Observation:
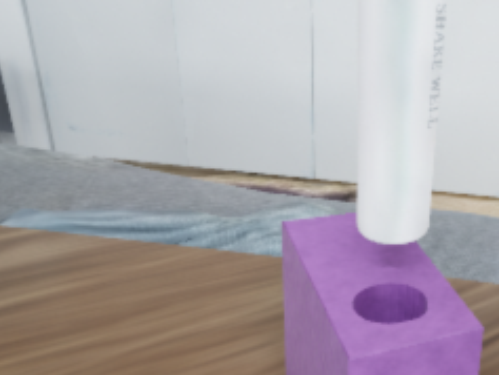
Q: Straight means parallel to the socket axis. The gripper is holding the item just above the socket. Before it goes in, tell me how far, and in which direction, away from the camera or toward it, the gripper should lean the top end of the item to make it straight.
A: 3 degrees, away from the camera
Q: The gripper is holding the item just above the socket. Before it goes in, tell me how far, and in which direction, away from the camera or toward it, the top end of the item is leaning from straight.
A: 3 degrees, toward the camera
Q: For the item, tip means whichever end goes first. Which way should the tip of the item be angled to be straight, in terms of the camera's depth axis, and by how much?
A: Toward the camera, 3°
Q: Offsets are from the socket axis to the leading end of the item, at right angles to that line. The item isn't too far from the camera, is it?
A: Yes, it is.
